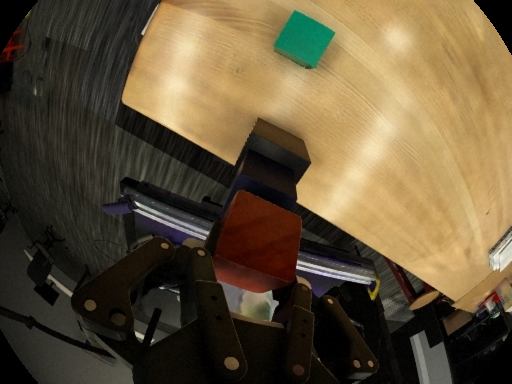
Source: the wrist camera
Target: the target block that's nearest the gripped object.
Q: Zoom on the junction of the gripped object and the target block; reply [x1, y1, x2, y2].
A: [160, 150, 320, 310]
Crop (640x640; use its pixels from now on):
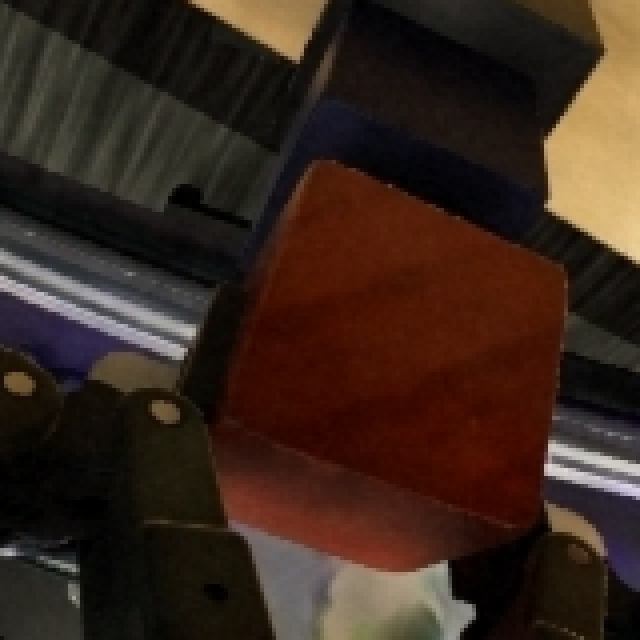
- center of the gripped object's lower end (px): [391, 277]
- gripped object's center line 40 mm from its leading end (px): [340, 466]
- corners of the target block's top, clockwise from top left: [321, 92], [551, 200], [434, 351], [234, 268]
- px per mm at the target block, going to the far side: 3.8
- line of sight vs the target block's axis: 39 degrees
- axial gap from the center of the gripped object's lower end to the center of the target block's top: 10.6 mm
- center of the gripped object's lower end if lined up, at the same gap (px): [378, 271]
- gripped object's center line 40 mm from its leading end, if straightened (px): [369, 442]
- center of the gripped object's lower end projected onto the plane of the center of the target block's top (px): [396, 242]
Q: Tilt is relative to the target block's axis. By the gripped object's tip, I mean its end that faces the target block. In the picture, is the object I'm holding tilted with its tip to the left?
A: No
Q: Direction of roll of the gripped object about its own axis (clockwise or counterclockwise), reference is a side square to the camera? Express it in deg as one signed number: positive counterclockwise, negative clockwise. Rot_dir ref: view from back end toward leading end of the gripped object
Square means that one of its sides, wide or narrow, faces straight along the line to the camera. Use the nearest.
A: -16
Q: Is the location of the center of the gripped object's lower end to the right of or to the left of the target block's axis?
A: right
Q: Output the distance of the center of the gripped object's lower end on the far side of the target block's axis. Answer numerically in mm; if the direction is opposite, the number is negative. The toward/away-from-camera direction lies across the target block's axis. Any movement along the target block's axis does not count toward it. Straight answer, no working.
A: 0.9
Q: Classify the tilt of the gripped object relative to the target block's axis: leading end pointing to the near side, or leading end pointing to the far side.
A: near side
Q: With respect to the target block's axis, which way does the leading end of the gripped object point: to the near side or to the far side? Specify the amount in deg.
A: near side, 15 degrees
